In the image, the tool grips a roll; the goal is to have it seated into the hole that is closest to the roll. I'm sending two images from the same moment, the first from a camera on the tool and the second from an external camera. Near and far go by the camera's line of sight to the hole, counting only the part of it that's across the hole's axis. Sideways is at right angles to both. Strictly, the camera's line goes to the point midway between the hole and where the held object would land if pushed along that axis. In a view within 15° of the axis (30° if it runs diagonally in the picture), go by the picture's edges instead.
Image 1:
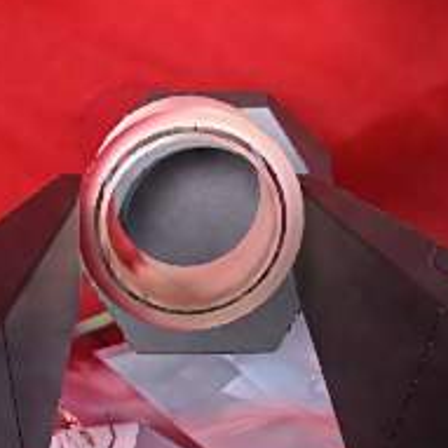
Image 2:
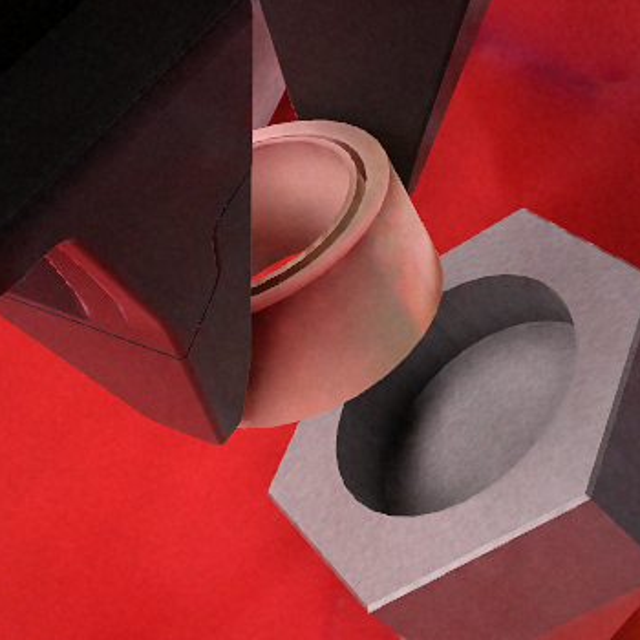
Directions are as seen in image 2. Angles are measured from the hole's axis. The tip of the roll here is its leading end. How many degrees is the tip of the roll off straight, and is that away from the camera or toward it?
6°, away from the camera
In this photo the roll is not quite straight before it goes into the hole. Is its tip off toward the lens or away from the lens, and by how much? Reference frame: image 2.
Away from the lens, 6°
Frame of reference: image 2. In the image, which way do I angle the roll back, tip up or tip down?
Tip up
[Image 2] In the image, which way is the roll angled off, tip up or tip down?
Tip down
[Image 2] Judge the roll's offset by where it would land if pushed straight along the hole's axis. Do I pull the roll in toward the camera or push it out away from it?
Pull it in toward the camera, 7.5 mm.
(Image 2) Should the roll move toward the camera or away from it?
toward
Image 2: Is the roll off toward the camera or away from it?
away
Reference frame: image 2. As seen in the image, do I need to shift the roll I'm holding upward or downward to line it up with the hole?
upward
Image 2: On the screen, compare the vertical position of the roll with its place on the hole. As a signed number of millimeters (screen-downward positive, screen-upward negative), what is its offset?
+5.8 mm
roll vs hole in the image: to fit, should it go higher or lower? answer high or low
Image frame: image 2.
high
